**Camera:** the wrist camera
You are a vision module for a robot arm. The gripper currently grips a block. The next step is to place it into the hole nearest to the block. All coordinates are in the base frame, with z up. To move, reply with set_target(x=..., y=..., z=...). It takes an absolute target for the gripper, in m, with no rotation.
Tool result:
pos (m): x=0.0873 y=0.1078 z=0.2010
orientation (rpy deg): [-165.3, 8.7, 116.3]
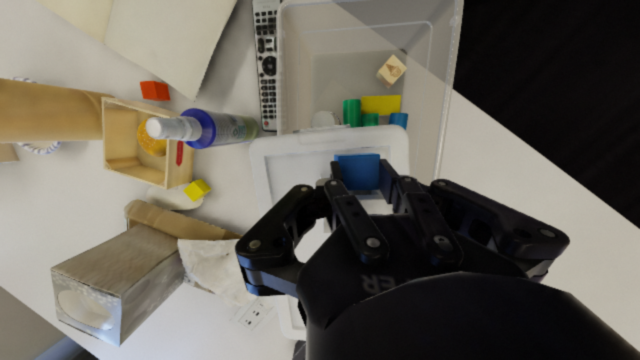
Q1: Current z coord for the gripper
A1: 0.2010
